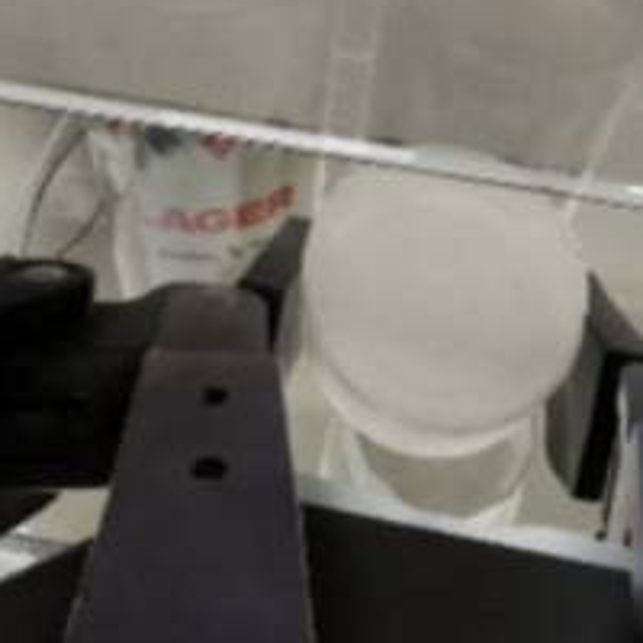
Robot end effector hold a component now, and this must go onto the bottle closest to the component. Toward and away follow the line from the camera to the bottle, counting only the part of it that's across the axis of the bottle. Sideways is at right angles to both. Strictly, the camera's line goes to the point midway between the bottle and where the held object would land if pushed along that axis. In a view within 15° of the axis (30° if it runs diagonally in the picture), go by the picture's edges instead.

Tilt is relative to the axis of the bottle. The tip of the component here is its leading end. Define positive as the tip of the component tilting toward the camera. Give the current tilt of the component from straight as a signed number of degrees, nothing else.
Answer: -13
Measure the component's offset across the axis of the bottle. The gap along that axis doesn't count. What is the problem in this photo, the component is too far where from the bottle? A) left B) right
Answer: A
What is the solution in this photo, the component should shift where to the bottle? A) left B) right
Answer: B
